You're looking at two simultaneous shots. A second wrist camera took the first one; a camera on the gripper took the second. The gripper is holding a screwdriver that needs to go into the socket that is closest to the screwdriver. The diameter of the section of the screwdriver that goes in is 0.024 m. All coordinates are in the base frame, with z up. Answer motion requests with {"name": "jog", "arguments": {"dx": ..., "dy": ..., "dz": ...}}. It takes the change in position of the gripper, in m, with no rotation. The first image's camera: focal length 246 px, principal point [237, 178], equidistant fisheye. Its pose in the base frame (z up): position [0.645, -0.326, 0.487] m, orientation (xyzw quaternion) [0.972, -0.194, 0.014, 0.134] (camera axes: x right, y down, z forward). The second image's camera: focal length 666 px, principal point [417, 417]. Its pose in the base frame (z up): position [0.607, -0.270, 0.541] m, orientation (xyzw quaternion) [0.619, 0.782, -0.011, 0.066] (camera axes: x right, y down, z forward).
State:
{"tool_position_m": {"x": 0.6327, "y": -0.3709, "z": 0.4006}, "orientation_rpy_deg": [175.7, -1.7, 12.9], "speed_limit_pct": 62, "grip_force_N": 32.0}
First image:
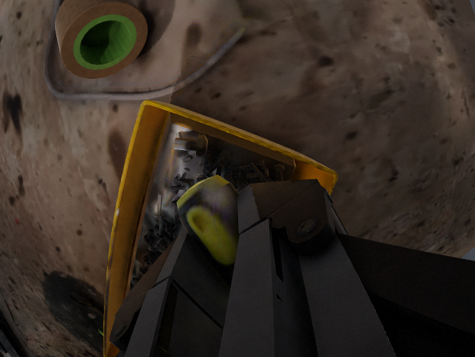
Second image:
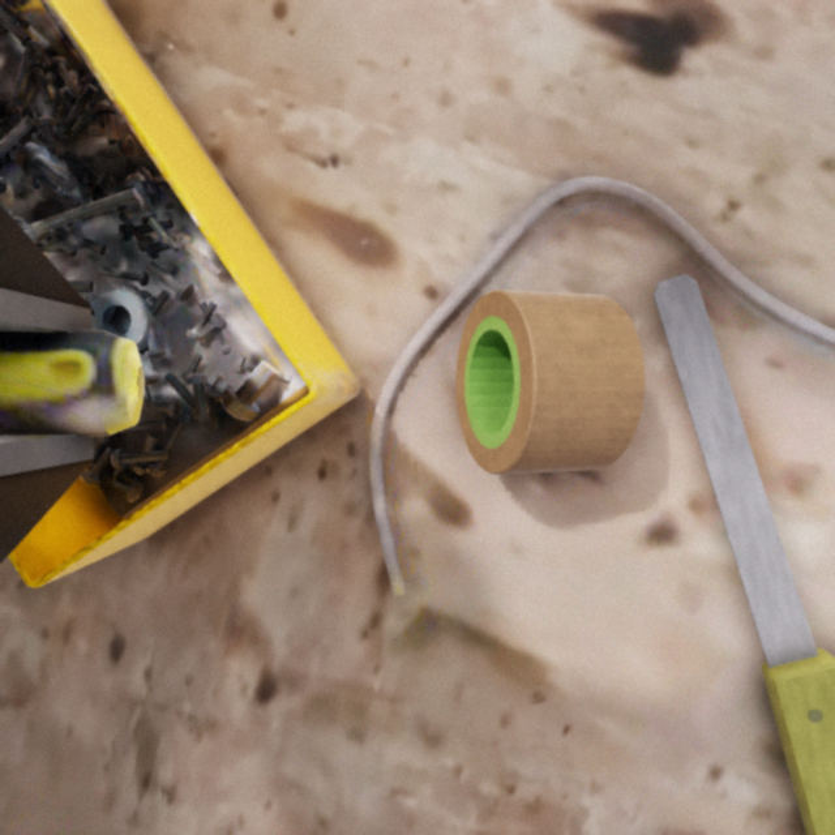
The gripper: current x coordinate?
0.6327 m
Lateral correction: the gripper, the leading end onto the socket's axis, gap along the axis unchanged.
{"name": "jog", "arguments": {"dx": -0.0017, "dy": 0.0057, "dz": 0.0125}}
